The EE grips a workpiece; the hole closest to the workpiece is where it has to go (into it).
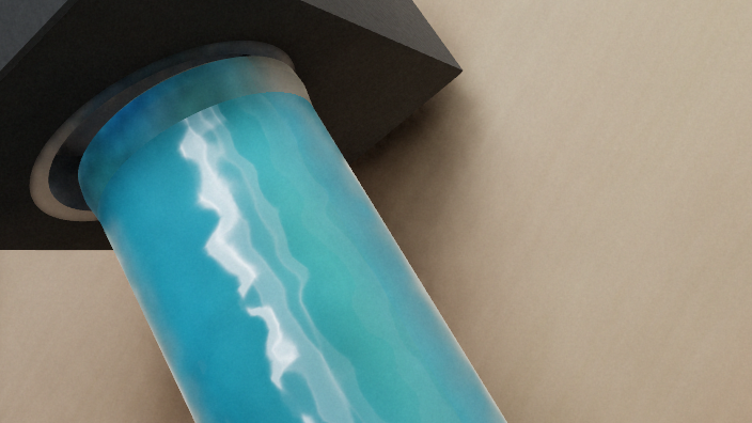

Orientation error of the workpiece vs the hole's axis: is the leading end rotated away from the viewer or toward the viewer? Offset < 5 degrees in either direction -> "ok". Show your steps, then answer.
Leading end at (189, 130)
50 mm back along its center line: (313, 356)
If it were straight, that would be at (317, 355)
The difference has a component of 1.4 px toward the viewer
At about 1.15 px/mm, that's 1.4 / 1.15 = 1.2 mm
Its tail end leans asin(1.2 / 50) = 1° that way, so its leading end points away from the viewer
Final answer: ok

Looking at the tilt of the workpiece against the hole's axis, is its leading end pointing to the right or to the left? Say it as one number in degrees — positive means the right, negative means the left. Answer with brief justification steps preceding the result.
Leading end at (189, 130)
50 mm back along its center line: (313, 356)
If it were straight, that would be at (317, 355)
The difference has a component of 4.0 px to the left
At about 5.81 px/mm, that's 4.0 / 5.81 = 0.7 mm
Its tail end leans asin(0.7 / 50) = 1° that way, so its leading end points to the right
Final answer: +1

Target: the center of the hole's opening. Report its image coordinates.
(169, 137)

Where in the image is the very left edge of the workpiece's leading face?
(81, 187)

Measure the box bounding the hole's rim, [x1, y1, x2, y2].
[49, 53, 279, 211]

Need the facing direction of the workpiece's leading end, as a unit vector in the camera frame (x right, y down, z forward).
[-0.48, -0.78, 0.40]

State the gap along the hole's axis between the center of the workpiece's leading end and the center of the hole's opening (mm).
0.8 mm

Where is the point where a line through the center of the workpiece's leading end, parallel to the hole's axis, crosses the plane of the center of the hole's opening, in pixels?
(187, 127)

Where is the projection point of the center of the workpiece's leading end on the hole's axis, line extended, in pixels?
(171, 140)
